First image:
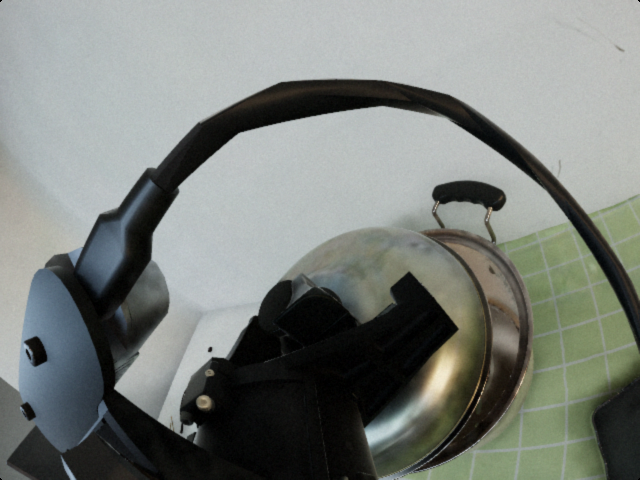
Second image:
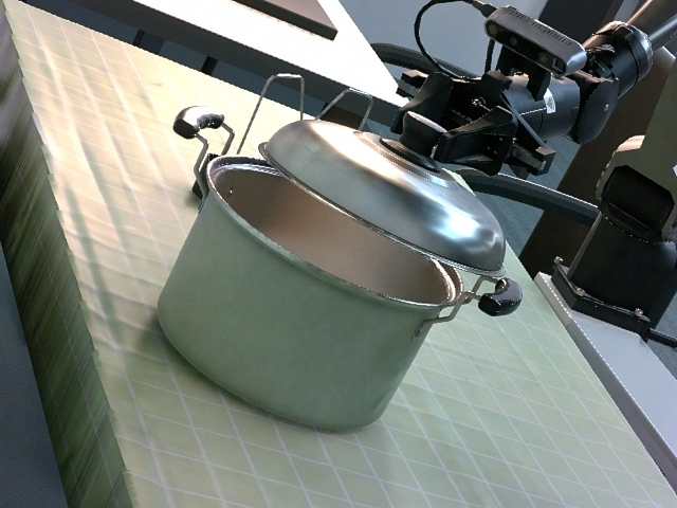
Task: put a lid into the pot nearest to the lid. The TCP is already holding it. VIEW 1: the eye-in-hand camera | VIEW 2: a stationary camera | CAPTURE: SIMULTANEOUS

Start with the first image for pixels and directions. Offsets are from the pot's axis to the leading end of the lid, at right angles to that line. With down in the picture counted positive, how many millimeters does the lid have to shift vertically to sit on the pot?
-25.0 mm

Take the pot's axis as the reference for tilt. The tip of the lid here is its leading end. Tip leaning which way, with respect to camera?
Away from the camera.

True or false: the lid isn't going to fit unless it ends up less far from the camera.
True
